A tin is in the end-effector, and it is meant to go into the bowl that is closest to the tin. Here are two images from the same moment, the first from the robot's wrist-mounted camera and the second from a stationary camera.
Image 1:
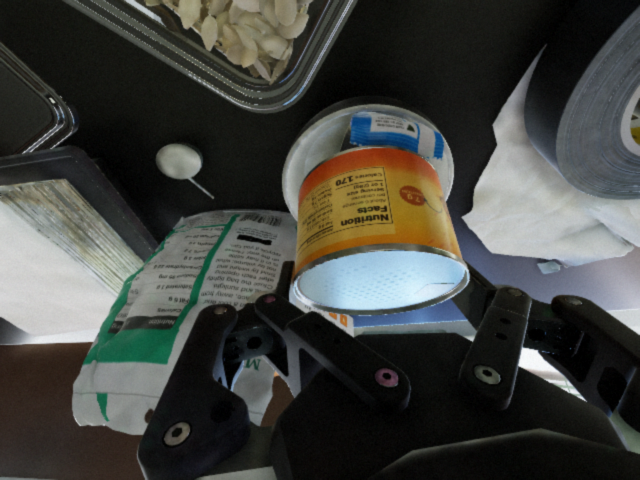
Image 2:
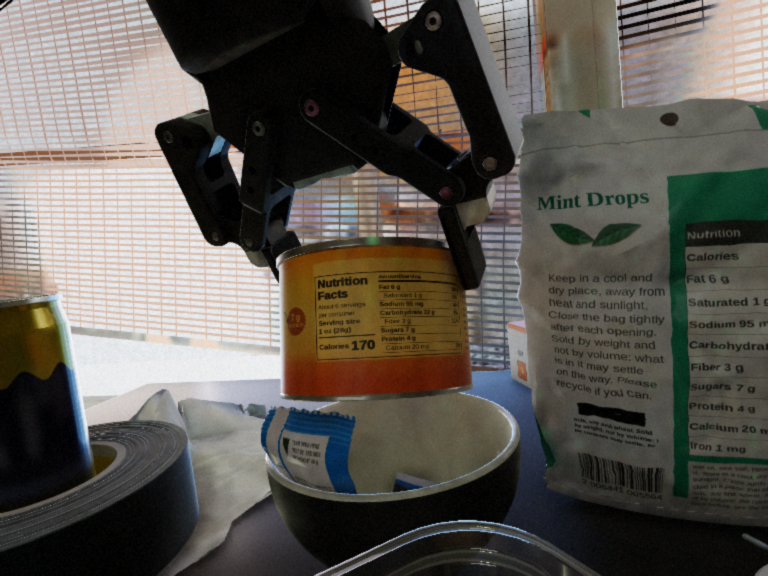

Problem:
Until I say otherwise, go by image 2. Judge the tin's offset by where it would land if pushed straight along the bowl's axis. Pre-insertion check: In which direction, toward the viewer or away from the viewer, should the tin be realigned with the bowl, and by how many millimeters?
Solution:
Away from the viewer, 10 mm
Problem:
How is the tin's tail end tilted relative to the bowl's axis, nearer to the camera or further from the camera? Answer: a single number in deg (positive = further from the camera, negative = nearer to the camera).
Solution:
13
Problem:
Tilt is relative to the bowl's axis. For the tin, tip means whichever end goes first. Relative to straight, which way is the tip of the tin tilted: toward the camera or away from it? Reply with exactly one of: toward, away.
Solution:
toward
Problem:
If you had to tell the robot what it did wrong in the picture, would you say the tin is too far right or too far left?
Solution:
I'd say it's too far left.
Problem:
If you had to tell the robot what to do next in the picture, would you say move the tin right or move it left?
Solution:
I'd say move it right.
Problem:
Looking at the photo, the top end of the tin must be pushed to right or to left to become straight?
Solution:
left
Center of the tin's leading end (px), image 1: (366, 199)
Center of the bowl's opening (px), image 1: (365, 192)
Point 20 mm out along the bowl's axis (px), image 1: (366, 210)
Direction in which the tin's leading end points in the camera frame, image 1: [0.00, -0.86, 0.52]
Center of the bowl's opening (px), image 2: (391, 429)
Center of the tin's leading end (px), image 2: (377, 391)
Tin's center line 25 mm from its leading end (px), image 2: (374, 334)
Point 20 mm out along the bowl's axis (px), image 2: (386, 388)
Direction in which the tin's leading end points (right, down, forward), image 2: [0.05, 0.99, -0.14]
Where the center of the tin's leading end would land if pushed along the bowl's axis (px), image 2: (382, 439)
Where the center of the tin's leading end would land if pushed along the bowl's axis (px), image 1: (364, 178)
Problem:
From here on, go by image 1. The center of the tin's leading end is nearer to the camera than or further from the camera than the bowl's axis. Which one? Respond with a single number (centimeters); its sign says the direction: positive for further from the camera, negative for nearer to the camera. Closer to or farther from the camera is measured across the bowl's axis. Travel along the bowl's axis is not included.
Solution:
-1.1
